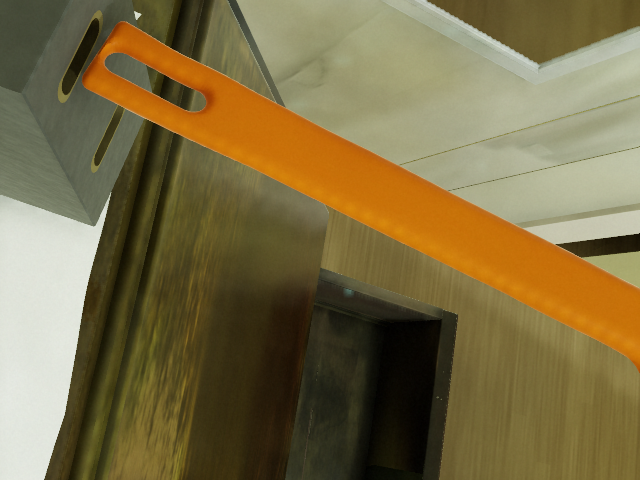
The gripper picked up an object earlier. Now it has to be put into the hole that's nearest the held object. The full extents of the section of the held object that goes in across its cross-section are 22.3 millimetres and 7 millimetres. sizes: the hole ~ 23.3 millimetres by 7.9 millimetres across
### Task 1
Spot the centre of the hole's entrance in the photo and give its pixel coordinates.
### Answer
(81, 56)

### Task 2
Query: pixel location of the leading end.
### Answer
(98, 51)

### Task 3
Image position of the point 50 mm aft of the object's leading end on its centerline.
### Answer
(266, 138)

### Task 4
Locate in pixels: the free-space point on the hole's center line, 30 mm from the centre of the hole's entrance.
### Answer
(188, 92)

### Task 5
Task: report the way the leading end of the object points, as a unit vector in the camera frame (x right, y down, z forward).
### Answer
[-0.89, -0.45, -0.12]

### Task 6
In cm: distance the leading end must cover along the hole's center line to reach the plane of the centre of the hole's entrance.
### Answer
0.38 cm

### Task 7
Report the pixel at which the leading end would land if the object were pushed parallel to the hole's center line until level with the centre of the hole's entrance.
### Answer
(85, 47)

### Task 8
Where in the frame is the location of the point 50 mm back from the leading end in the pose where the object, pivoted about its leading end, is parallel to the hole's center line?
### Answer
(276, 112)

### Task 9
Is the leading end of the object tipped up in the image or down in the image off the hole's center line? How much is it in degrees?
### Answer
up, 9°

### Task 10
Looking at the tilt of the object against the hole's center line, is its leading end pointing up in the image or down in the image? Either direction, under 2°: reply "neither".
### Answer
up

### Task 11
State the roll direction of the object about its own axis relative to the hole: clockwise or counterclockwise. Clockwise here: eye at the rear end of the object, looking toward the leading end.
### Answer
clockwise

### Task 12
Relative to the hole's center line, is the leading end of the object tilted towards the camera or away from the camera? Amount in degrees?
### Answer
towards, 7°

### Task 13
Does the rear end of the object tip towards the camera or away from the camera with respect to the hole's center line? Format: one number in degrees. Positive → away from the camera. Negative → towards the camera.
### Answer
+7

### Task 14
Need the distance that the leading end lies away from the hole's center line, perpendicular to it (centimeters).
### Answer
0.28 cm
